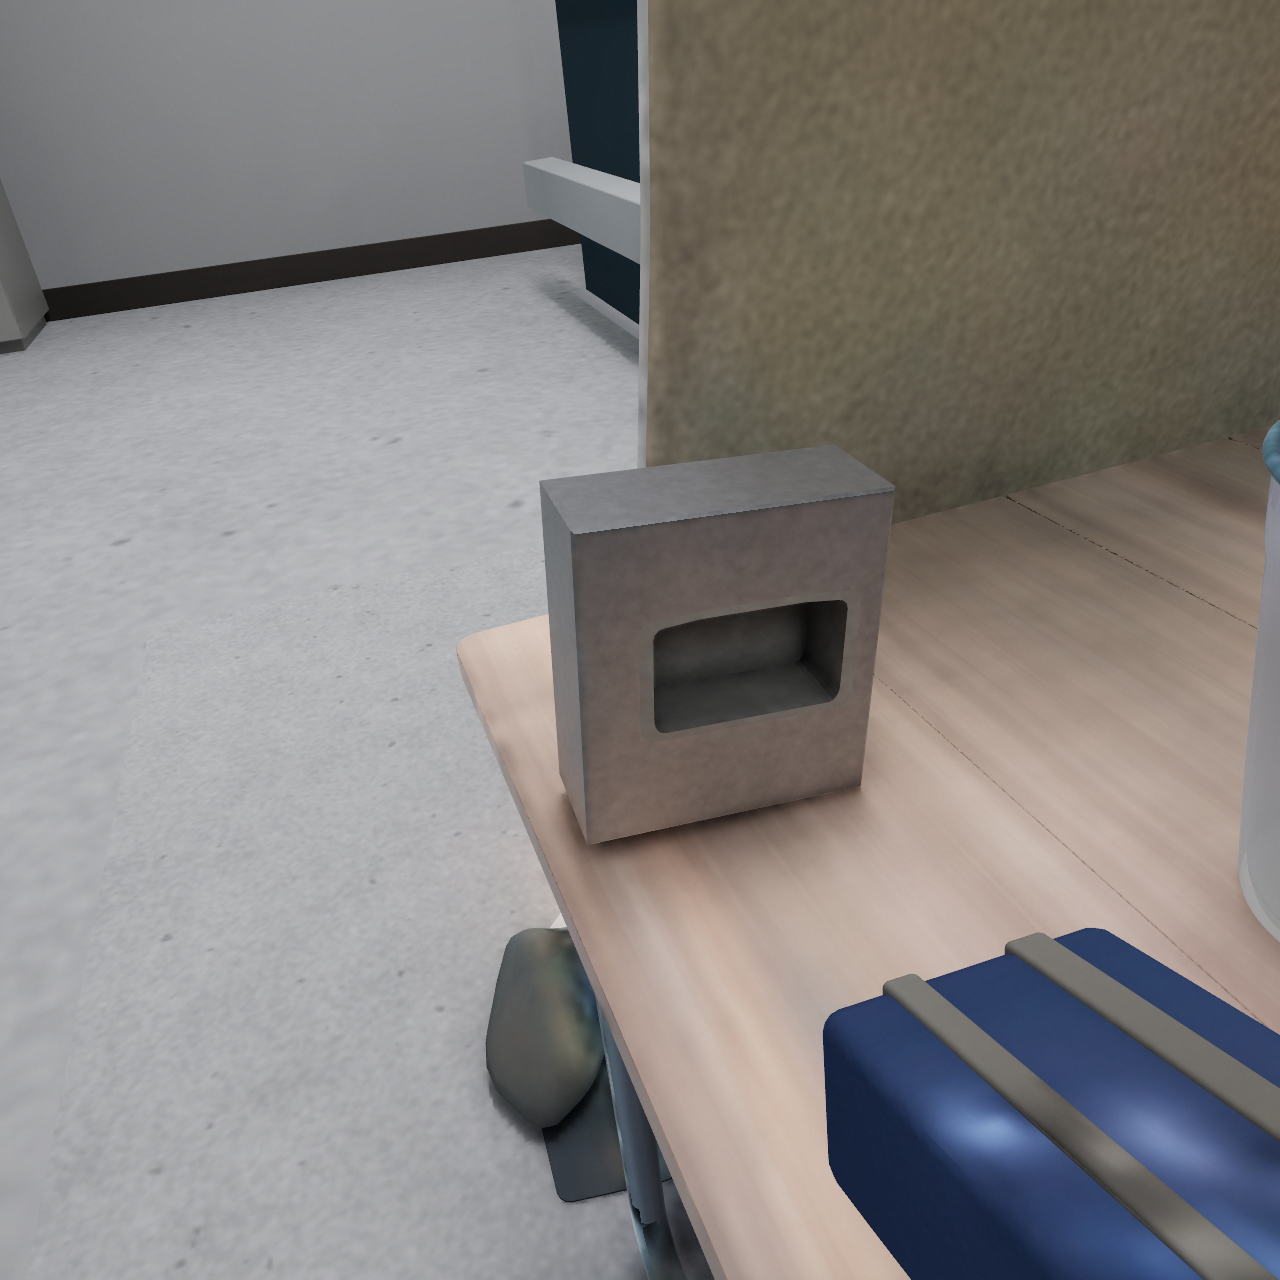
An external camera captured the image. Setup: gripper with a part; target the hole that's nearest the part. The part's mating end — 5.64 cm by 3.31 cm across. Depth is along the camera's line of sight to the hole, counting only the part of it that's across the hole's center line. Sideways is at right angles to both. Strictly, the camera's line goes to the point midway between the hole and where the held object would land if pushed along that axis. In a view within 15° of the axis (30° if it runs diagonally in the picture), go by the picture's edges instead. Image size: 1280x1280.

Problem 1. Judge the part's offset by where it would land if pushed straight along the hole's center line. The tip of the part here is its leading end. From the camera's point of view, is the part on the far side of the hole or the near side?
The near side
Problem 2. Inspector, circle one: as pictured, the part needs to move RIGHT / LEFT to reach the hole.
Right
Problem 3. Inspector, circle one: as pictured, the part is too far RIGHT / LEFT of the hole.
Left
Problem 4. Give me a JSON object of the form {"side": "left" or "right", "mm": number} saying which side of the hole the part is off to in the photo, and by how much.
{"side": "left", "mm": 11}
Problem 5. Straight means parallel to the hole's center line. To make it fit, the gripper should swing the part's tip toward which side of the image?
Right
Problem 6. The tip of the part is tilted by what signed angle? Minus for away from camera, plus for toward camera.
-11°
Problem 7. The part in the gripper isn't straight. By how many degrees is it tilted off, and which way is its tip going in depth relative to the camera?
11°, tip away from the camera
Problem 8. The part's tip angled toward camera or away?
away
